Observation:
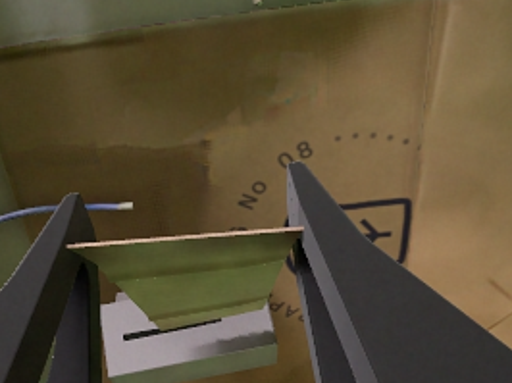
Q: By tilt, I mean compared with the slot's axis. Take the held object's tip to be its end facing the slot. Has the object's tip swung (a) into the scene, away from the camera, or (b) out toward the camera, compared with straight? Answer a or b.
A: a
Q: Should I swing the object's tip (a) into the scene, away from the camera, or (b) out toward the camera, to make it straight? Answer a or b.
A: b
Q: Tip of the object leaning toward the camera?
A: No
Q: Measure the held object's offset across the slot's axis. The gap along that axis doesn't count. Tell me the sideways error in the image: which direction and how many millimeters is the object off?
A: Right, 18 mm
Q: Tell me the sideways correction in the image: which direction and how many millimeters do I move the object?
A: Left, 18 mm
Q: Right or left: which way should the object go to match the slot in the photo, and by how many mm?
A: Left, 18 mm
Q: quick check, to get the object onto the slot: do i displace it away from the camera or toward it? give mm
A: away from the camera, 10 mm
